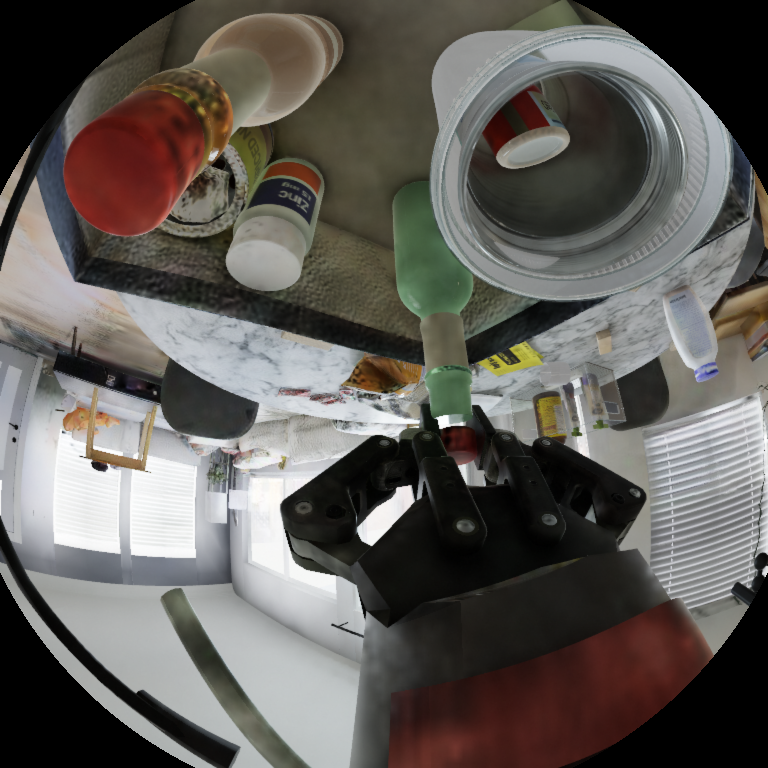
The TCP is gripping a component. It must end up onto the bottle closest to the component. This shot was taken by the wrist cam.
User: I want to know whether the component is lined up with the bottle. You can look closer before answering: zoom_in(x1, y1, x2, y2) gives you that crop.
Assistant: zoom_in(410, 400, 510, 500)
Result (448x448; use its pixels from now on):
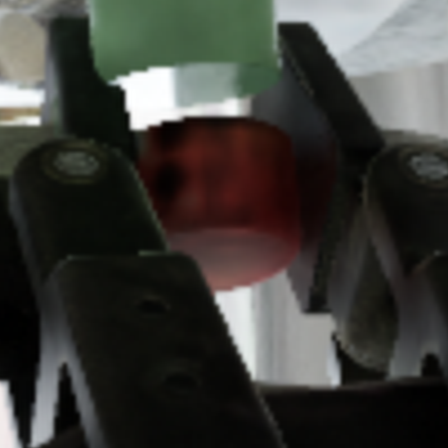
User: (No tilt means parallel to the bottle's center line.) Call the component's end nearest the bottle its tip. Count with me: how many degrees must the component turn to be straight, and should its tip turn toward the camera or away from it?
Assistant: 16 degrees, toward the camera.
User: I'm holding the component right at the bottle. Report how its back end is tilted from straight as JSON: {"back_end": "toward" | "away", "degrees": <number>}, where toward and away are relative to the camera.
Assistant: {"back_end": "toward", "degrees": 16}
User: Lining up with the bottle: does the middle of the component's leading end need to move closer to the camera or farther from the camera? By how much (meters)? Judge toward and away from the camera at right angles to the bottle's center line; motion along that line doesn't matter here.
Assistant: Unclear from this view: probably between 0.0140 m closer and 0.0030 m closer. I'd look again from closer, or from another side.
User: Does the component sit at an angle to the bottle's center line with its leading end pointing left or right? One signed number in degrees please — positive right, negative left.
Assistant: -1
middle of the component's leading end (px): x=194, y=160
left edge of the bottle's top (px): x=95, y=96
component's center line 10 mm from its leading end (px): x=201, y=237
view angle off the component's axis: 64°
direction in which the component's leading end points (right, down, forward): [0.03, -0.80, 0.59]
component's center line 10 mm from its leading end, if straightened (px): x=200, y=243
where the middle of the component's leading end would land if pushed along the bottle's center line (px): x=189, y=99
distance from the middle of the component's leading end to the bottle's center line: 0.0064 m
